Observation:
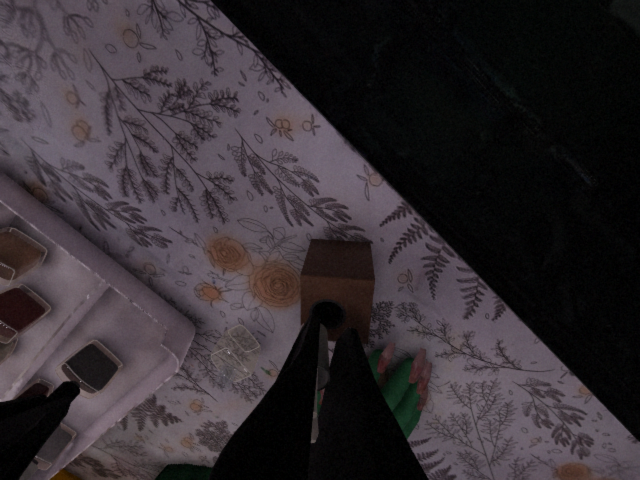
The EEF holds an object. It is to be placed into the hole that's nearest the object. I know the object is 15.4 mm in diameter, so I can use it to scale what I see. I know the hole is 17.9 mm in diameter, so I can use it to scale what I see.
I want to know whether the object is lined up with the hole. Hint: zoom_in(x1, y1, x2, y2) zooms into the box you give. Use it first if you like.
zoom_in(270, 290, 380, 400)
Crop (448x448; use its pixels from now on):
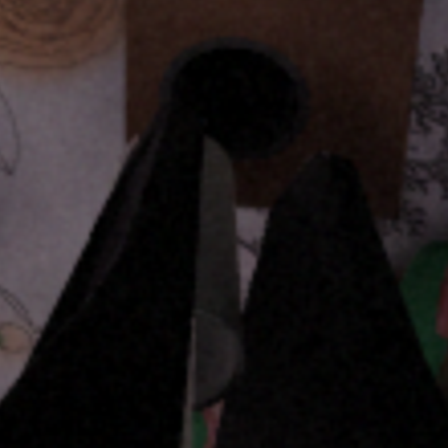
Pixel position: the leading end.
(172, 172)
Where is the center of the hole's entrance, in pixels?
(234, 100)
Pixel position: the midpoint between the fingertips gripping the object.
(192, 233)
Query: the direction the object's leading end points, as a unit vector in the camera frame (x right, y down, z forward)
[-0.02, -0.39, 0.92]
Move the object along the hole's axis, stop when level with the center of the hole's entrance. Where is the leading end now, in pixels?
(186, 96)
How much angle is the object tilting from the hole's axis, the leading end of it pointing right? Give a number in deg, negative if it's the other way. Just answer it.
-7
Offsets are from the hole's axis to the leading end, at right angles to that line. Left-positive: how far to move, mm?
-6.7 mm
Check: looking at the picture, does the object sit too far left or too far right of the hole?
Too far left
